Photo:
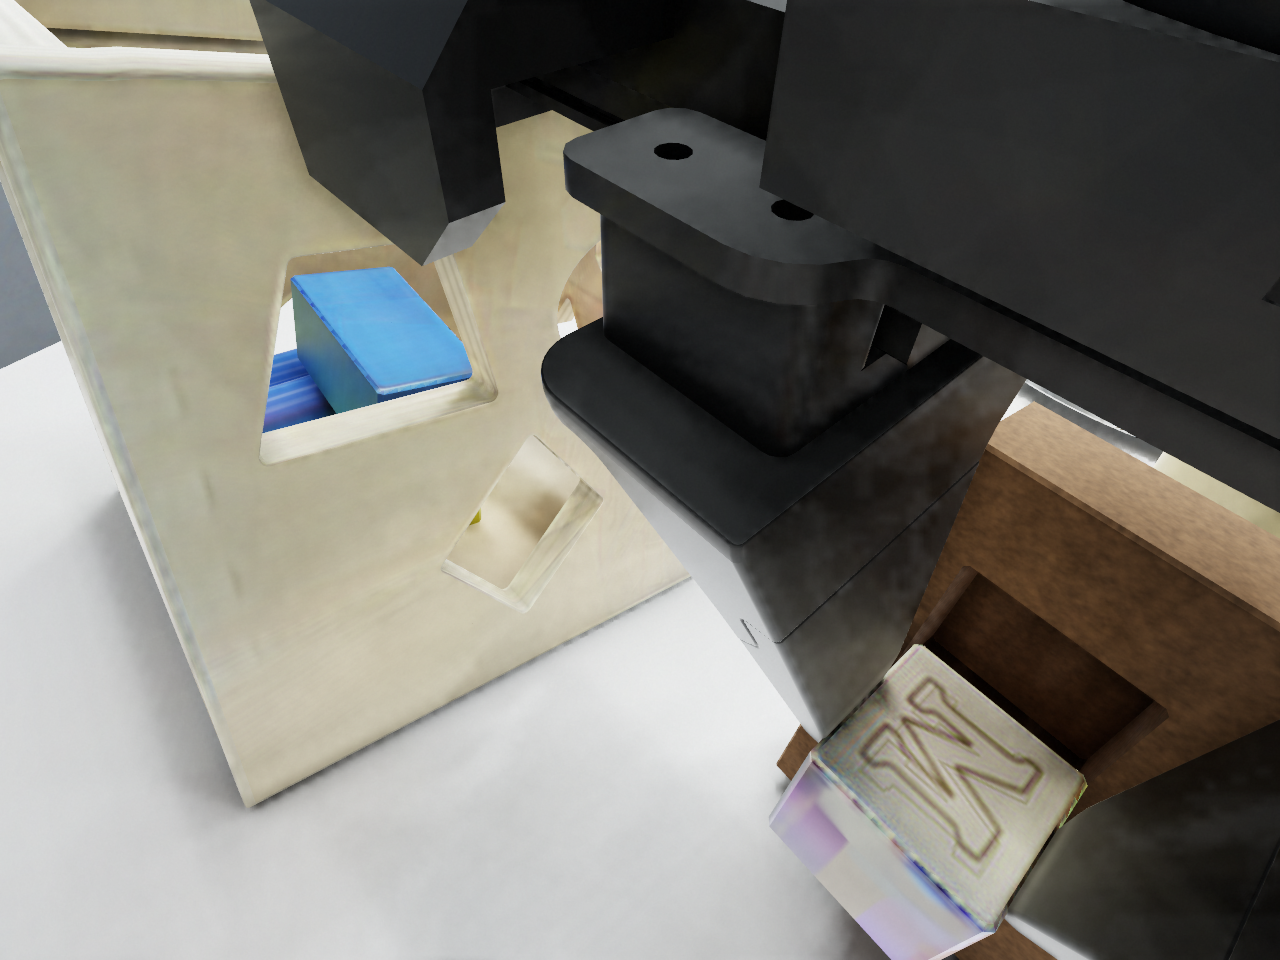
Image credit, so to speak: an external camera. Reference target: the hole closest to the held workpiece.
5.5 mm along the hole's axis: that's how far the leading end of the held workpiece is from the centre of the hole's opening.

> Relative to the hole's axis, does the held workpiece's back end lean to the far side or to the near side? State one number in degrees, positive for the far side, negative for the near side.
+8

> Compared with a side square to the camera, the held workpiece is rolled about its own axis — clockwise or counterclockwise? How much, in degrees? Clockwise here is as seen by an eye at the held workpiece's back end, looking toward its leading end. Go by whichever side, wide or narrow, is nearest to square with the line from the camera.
Clockwise, 3°

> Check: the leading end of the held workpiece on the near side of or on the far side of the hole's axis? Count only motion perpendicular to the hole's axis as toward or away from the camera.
Far side

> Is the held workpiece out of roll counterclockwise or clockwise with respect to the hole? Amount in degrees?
Clockwise, 1°
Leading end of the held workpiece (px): (961, 743)
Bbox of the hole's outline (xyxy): [885, 562, 1173, 819]
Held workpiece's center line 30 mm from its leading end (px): (858, 869)
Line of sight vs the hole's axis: 41°
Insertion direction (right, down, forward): [0.75, -0.31, 0.59]
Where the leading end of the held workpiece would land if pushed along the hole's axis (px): (976, 726)
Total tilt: 9°
